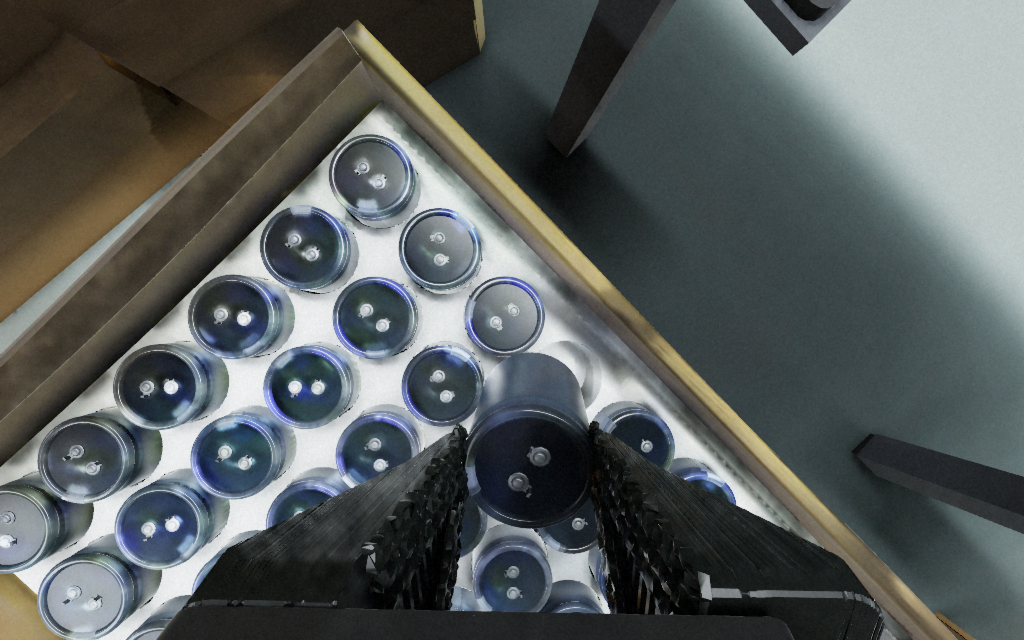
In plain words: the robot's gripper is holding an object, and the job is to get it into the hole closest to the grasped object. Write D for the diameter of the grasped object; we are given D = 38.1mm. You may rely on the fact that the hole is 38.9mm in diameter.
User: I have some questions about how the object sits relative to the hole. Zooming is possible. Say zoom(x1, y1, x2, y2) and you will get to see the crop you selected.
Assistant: zoom(370, 310, 670, 610)
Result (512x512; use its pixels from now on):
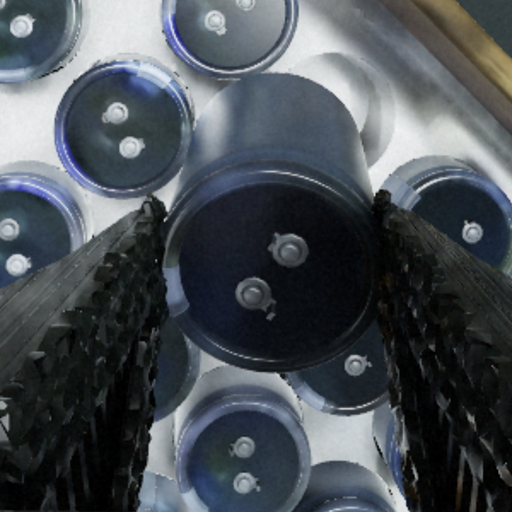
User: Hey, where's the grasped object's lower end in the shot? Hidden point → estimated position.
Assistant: [275, 151]
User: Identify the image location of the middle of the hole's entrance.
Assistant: [332, 117]
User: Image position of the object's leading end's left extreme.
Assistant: [190, 148]
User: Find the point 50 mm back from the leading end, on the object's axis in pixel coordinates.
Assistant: [270, 276]
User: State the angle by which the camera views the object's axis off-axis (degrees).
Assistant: 24°
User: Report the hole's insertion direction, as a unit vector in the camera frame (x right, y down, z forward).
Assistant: [-0.09, -0.01, 1.00]
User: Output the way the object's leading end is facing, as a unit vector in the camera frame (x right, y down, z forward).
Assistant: [0.06, -0.24, 0.97]
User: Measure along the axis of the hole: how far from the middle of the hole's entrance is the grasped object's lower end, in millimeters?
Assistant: Unclear when looking along the axis: about 39 to 64 mm. A look from the side would settle it.
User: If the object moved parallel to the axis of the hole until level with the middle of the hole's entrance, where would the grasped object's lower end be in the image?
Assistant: [249, 115]
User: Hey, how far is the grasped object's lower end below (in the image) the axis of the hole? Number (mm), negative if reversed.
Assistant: -1.0
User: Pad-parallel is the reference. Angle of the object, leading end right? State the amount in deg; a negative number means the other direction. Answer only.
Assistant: 1
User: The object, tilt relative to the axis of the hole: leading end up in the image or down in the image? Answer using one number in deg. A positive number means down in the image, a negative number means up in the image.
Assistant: -13
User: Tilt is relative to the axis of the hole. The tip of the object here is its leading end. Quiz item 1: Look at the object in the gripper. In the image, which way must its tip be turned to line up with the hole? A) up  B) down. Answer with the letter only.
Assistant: B
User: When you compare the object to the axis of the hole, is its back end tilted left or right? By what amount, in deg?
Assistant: left, 8°
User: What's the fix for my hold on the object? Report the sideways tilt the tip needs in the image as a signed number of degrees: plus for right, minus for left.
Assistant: -8°
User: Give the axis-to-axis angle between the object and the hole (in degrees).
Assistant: 15°
